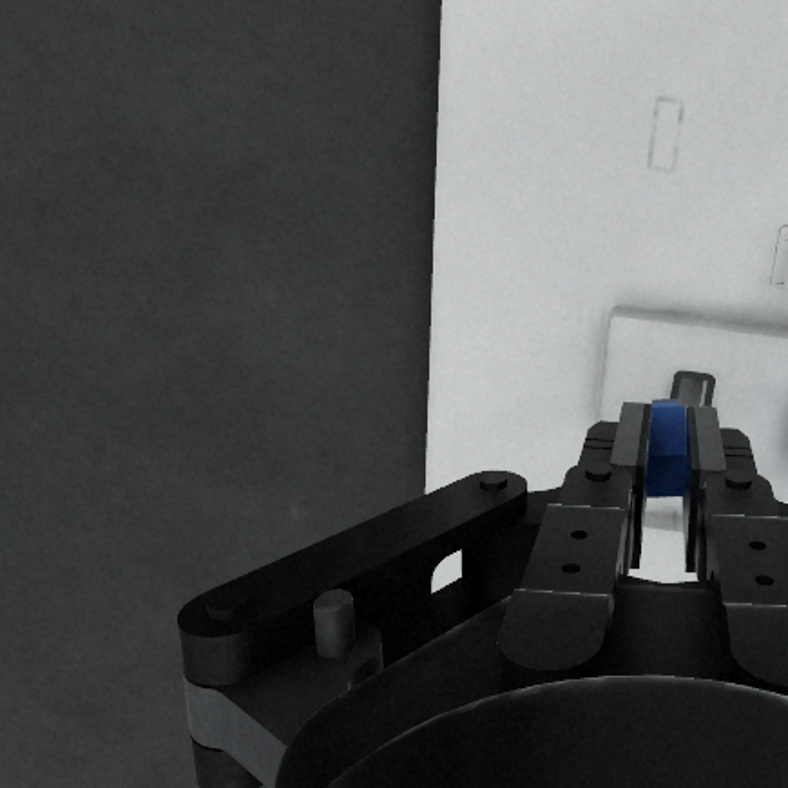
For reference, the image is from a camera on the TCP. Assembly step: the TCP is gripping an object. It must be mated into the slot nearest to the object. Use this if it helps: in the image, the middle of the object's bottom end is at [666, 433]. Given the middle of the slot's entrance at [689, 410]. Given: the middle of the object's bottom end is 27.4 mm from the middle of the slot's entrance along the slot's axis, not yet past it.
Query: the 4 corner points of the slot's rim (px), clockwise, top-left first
[681, 377], [708, 380], [697, 442], [671, 438]
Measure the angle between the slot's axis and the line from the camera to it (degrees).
27.5°
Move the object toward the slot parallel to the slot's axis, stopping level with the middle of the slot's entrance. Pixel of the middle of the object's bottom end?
[668, 384]
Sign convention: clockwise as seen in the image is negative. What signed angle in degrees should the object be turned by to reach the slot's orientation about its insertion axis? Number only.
-10.7
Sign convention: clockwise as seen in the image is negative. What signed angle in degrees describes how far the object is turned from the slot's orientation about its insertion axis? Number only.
10.7
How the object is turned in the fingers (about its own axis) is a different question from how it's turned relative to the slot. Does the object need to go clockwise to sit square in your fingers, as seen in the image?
Yes
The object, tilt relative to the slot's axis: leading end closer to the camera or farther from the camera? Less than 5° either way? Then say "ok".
farther
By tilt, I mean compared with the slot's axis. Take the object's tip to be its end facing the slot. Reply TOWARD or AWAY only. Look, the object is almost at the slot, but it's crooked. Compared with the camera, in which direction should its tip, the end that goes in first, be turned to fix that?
TOWARD
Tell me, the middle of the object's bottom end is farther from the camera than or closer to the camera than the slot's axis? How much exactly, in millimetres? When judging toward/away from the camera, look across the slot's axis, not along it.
closer, 7.8 mm
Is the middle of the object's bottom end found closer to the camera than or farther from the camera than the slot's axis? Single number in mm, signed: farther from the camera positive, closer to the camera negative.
-7.8
